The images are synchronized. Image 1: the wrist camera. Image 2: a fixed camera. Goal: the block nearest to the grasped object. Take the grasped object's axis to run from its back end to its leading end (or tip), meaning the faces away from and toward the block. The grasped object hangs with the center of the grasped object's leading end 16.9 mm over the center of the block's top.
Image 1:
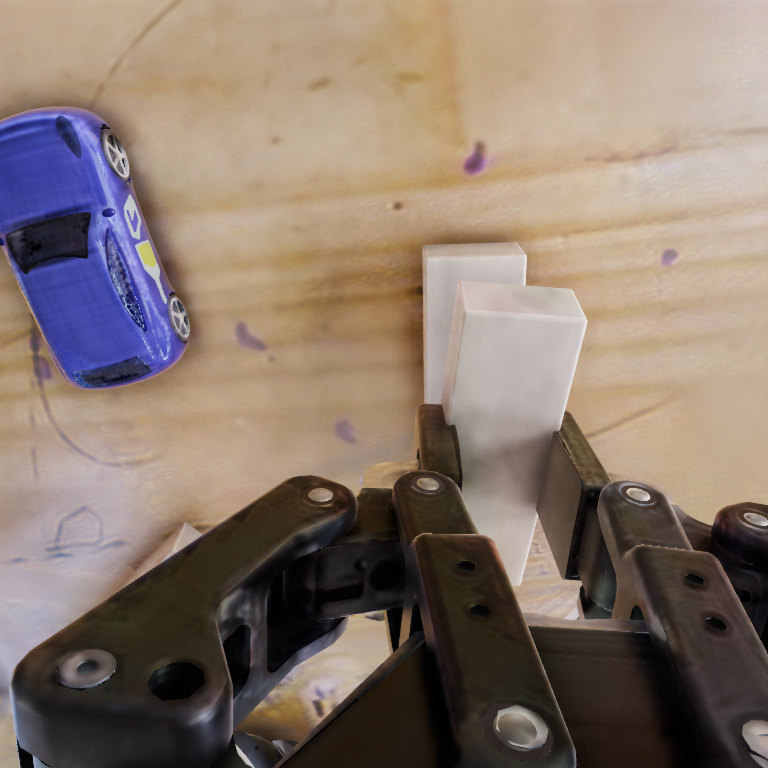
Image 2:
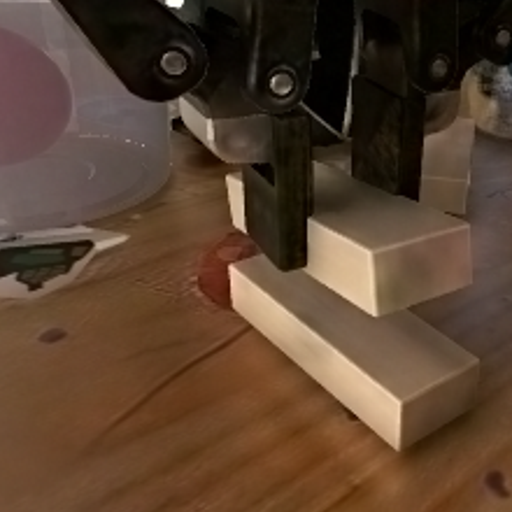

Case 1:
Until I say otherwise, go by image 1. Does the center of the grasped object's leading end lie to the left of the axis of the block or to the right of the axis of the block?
Right

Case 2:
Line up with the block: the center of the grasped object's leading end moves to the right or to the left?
Left

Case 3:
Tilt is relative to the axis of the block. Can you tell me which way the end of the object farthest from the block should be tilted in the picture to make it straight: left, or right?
Right

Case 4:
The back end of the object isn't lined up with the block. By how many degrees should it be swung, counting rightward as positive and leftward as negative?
+3°

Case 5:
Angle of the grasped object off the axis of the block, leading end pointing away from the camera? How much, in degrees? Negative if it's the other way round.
-9

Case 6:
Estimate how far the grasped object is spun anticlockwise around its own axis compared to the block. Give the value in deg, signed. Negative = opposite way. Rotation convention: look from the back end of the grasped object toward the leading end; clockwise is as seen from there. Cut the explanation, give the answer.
-6

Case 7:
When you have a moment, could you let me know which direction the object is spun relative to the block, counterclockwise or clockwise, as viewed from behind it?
Clockwise
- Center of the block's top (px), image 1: [473, 399]
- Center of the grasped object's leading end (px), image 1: [488, 427]
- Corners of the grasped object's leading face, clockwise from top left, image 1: [457, 279], [573, 287], [512, 544], [420, 539]
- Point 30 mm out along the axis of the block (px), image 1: [487, 454]
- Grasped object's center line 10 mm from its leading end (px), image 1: [493, 453]
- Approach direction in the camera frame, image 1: [0.01, -0.39, 0.92]
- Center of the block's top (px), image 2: [346, 308]
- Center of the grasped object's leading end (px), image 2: [340, 252]
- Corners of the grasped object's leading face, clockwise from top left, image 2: [232, 226], [317, 207], [474, 285], [375, 319]
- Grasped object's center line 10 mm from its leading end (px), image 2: [336, 214]
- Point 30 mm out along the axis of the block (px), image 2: [346, 202]
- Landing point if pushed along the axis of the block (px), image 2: [340, 310]
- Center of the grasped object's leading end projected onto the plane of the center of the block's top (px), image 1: [480, 398]

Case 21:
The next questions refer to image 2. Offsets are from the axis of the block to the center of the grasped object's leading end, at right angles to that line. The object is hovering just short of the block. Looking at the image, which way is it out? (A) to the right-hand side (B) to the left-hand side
B

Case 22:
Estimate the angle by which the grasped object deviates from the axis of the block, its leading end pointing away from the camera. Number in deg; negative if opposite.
-8

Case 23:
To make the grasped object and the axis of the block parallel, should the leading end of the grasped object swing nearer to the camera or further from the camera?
Further
